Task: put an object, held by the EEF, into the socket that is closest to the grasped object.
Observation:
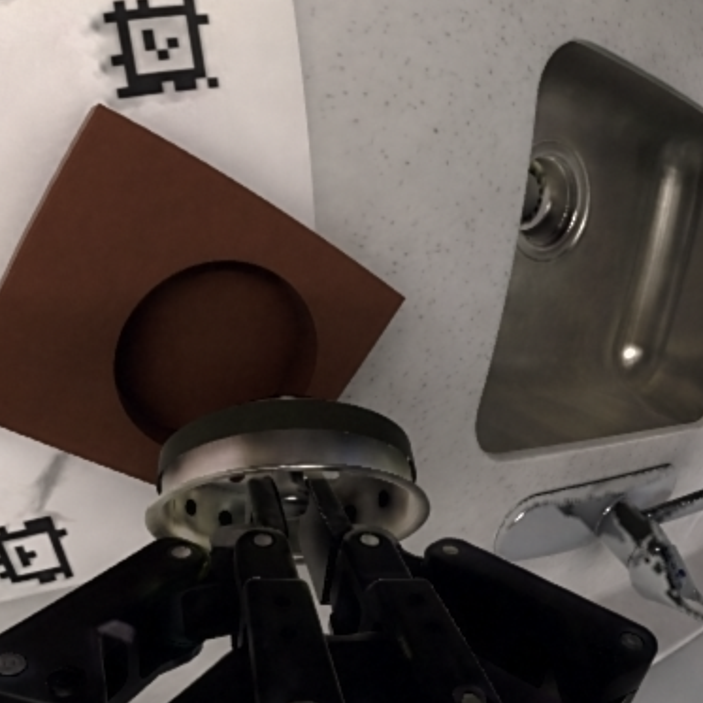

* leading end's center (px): (284, 431)
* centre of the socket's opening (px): (220, 364)
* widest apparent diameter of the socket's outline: 210 px
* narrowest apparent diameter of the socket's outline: 186 px
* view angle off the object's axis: 61 degrees
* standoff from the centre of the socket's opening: 44 mm
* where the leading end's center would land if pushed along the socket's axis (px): (242, 372)
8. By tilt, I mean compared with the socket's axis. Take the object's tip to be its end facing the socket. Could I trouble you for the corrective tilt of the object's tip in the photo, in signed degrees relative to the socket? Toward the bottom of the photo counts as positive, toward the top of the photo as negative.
+31°
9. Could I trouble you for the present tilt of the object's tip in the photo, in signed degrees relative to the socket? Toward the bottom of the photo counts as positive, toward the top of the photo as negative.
-31°
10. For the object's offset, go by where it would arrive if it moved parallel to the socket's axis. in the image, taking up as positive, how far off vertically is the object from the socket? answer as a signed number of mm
-4 mm
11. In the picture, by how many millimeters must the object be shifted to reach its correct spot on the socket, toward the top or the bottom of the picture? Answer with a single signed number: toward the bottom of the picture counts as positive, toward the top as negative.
-4 mm
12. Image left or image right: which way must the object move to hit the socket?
Image left
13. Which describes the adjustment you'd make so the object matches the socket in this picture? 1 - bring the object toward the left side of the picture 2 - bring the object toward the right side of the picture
1
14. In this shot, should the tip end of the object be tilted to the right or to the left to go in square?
It should be tilted to the left.
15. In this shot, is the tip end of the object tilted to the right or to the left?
It's tilted to the right.
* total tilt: 34 degrees
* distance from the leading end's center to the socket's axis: 10 mm
